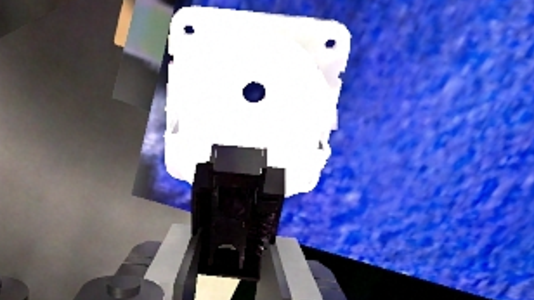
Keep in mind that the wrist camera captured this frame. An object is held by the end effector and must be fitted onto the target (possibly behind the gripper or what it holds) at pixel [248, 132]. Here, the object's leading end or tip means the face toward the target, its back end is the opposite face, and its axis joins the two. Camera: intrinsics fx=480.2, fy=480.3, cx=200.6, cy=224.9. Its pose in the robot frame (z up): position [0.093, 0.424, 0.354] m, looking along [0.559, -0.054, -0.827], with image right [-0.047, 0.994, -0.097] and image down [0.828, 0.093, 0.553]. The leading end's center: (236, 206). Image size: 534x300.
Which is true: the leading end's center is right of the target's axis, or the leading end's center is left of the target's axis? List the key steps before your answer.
Leading end at (236, 206), target at (248, 132)
Gap along the axis ≈ 20.0 mm
Pushed straight on, it lands at (239, 164)
Its miss has a component of 8.0 px left
Scale that way ≈ 4.09 px/mm
Offset = 8.0 / 4.09 = 2.0 mm
Answer: left
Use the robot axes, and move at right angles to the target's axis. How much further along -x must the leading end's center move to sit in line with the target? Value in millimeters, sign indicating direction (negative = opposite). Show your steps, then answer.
Move right ≈ 1.9 mm, along [-0.05, 1.00, 0.00]
Move farther from the camera ≈ -8.6 mm, along [1.00, 0.05, 0.00]
x: 1.9 × -0.05 + -8.6 × 1.0 = -8.7 mm
Answer: 8.7
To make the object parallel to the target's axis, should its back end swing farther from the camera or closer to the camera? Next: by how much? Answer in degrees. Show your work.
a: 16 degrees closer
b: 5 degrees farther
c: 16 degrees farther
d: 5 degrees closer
If it were straight, the object would be seen about 31° from end-on
It's seen about 47° from end-on
Its back end leans 47 - 31 = 16° farther from the camera, so its leading end points closer to the camera
Answer: a
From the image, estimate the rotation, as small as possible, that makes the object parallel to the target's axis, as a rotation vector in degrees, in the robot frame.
[-1, -16, 0]
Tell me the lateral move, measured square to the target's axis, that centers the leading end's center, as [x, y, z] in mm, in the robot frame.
[-8.7, 1.6, 0.0]
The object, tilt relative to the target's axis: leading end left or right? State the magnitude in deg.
2 degrees right
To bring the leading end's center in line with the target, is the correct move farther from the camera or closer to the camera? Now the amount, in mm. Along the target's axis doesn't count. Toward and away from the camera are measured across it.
8.6 mm closer
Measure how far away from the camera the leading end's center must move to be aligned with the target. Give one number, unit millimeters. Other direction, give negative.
-8.6
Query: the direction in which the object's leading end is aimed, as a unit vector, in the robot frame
[-0.27, 0.02, -0.96]
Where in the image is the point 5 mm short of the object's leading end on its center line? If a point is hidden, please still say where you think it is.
(234, 223)
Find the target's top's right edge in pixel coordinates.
(337, 136)
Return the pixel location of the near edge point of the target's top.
(254, 41)
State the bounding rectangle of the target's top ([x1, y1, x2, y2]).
[164, 43, 337, 206]
